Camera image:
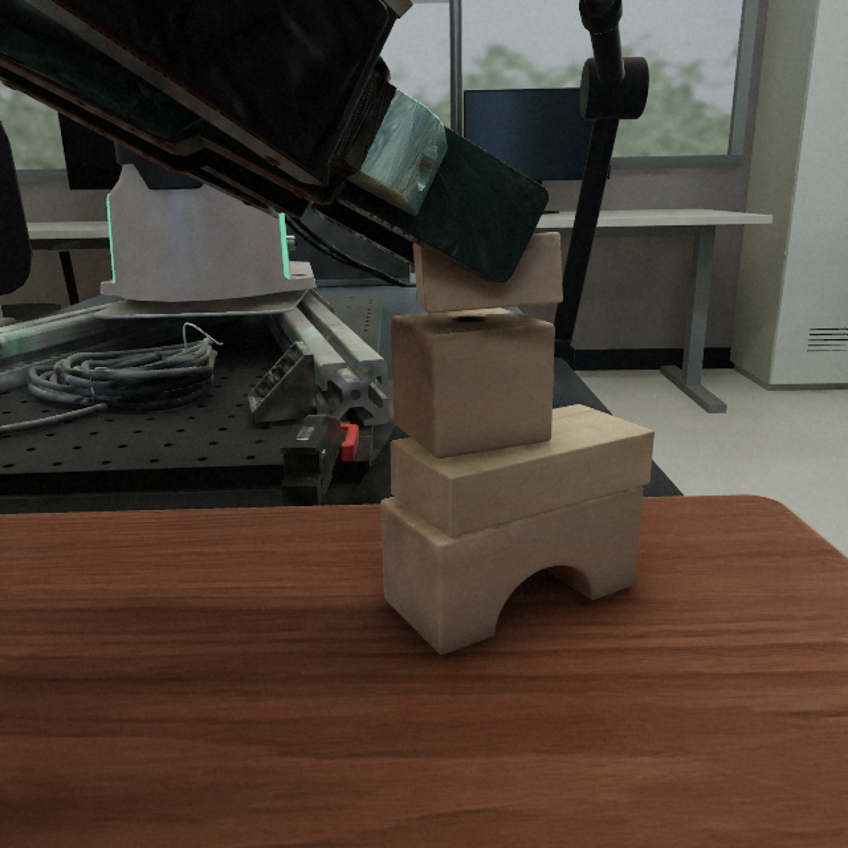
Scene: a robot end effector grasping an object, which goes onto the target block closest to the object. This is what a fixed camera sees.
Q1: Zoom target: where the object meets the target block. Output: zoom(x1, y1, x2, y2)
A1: zoom(320, 140, 670, 490)
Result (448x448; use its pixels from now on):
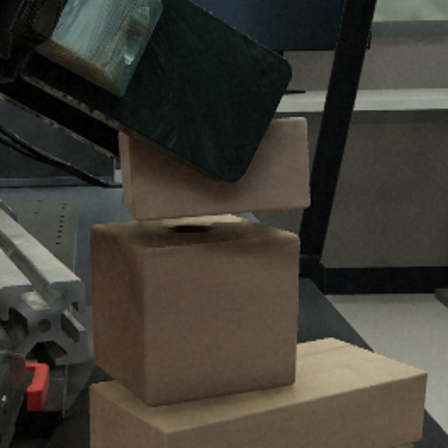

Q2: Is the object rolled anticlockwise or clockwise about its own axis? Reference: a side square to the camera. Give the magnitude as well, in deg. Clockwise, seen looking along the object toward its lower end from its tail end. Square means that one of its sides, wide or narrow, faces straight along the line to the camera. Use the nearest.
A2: 9° anticlockwise

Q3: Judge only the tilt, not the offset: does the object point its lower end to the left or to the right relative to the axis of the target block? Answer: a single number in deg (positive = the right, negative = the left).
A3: +3

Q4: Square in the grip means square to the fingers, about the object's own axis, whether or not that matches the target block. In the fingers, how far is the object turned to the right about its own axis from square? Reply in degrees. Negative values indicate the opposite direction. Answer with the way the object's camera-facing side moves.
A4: -12

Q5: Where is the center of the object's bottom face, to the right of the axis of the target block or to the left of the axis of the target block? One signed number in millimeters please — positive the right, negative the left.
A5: +3.6

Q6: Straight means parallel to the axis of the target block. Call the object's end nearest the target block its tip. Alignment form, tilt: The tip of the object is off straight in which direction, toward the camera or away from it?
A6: The tip is off straight by 4° toward the camera.

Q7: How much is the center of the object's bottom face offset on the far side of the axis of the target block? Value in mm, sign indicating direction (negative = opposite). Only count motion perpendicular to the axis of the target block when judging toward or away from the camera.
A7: -7.3

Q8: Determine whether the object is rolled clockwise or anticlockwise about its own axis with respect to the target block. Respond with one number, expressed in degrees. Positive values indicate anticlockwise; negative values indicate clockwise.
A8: -17
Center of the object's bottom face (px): (210, 209)
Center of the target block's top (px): (190, 228)
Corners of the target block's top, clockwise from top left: (86, 223), (227, 211), (303, 234), (144, 249)
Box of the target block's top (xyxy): [86, 211, 303, 249]
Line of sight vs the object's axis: 86°
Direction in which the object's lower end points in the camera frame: [0.07, 0.97, 0.23]
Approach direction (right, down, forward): [0.02, 0.95, 0.31]
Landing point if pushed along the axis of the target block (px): (209, 235)
